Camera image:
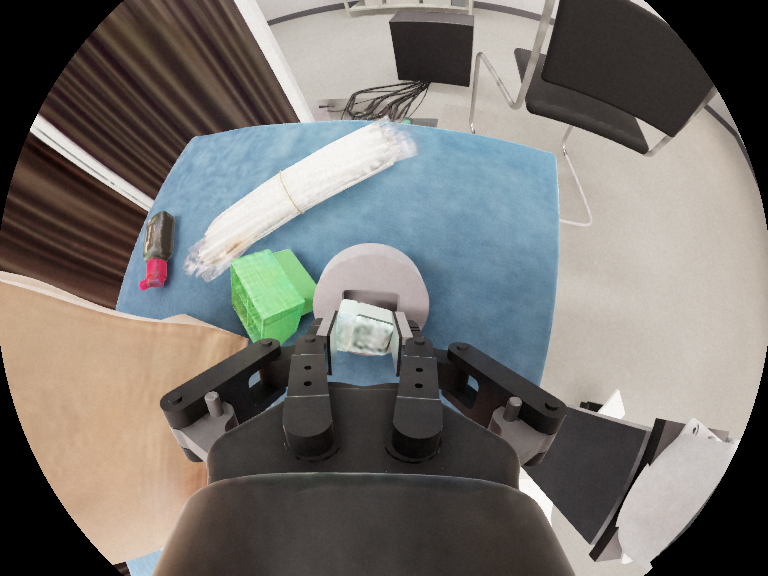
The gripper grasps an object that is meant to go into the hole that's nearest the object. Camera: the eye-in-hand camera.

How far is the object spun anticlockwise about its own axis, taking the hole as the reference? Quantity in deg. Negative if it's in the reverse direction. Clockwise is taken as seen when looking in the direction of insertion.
-12.0
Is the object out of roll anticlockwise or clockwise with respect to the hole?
Clockwise
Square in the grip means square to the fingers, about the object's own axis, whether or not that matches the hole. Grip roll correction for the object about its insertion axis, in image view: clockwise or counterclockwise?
counterclockwise
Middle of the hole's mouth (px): [371, 310]
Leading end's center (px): [364, 320]
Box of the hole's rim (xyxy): [342, 289, 400, 329]
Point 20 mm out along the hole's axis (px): [371, 326]
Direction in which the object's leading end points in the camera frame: [-0.05, -0.36, 0.93]
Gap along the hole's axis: 12 mm
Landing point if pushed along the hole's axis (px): [364, 310]
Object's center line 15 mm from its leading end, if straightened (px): [363, 334]
